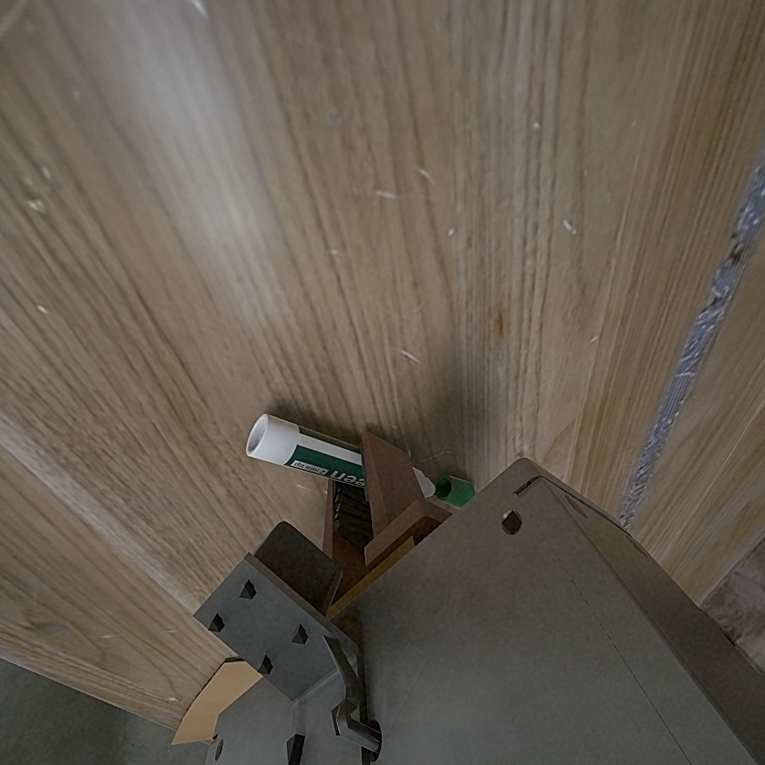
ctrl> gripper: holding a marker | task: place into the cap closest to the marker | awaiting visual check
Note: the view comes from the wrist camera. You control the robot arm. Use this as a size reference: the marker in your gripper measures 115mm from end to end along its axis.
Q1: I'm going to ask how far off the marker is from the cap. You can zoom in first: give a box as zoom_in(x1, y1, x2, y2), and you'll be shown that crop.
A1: zoom_in(400, 450, 500, 550)
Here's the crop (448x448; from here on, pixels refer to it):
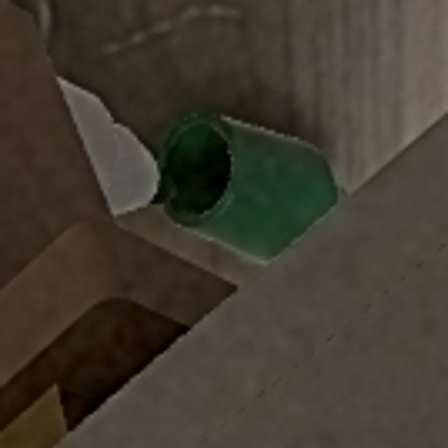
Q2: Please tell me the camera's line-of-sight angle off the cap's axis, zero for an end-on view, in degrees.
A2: 45
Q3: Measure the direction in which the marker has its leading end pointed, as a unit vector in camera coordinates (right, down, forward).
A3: [0.74, 0.40, 0.55]
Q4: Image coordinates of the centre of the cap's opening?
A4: [195, 169]
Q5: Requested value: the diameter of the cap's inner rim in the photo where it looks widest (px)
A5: 93
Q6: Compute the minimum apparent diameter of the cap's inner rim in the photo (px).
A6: 65
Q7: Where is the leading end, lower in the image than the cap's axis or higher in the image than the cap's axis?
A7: lower
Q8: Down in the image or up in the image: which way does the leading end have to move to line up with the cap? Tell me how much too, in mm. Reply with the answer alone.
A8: 3.7 mm up
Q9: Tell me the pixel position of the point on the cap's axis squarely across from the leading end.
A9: [172, 160]
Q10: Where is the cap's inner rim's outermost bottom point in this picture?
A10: [182, 214]
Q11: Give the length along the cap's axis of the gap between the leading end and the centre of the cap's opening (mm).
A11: 4.5
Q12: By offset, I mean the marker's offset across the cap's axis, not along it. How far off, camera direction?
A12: 1.5 mm too close to the camera.
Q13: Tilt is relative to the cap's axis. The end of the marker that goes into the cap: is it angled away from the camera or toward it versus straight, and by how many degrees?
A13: Away from the camera, 6°
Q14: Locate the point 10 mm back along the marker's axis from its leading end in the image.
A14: [123, 175]
